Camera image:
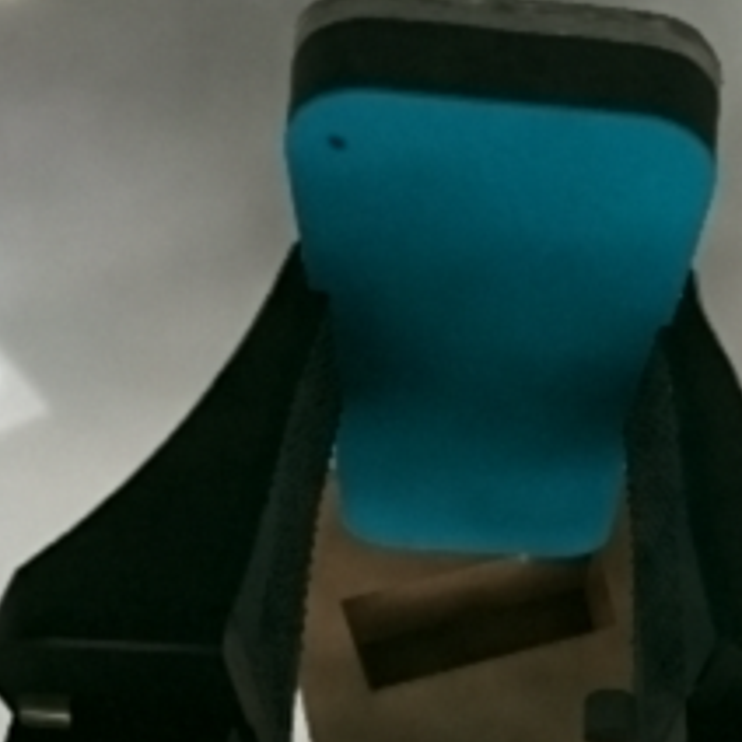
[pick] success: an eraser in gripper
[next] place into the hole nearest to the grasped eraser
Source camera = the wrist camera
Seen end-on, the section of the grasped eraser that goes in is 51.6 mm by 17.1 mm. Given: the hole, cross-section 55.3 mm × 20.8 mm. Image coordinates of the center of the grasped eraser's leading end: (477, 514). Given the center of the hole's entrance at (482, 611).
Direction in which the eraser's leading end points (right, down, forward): [-0.10, 0.48, 0.87]

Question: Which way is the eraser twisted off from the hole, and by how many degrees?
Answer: Clockwise, 18°

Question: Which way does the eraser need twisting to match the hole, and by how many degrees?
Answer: Counterclockwise, 18°
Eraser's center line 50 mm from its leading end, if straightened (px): (479, 372)
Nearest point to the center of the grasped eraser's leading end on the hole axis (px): (483, 572)
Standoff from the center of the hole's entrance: 20.9 mm

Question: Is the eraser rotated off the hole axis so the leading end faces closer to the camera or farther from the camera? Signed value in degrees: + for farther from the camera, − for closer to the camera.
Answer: -2

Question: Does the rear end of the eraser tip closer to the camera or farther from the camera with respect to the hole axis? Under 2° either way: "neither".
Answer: neither

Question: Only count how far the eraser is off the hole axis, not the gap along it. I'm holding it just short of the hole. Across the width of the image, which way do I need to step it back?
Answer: To the right.

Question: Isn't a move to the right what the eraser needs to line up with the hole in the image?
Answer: Yes

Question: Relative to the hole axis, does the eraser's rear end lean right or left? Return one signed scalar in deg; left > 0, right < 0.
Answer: -2

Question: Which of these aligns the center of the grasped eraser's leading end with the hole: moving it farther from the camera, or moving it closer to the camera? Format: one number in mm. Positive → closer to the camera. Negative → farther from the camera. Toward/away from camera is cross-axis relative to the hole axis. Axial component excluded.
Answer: 12.2

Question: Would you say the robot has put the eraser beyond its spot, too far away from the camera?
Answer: Yes
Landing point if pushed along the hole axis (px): (477, 557)
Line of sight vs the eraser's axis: 28°
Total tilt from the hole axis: 2°
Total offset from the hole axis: 12.2 mm
